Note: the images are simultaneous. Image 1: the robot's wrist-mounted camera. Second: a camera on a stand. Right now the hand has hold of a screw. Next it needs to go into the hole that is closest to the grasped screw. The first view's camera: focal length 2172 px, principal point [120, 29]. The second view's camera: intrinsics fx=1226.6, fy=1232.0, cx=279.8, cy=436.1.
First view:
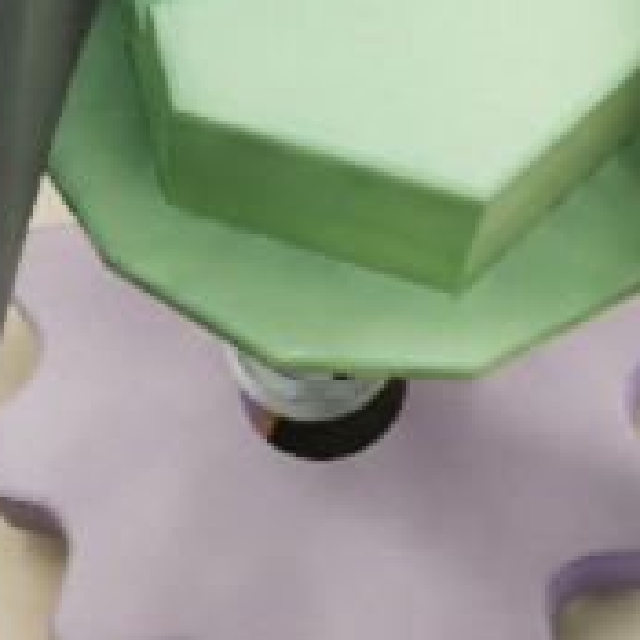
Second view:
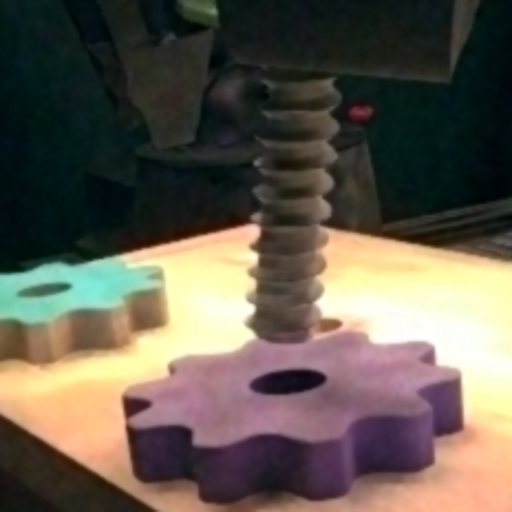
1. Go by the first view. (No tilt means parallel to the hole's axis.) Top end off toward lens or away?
toward
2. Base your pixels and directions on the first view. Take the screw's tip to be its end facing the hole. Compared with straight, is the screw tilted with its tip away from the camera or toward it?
It's tilted with its tip away from the camera.
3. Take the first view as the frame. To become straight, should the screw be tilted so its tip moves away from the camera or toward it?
It should be tilted so its tip moves toward the camera.
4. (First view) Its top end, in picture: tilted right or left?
right
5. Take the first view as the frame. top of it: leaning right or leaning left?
right
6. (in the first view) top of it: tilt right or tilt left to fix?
left
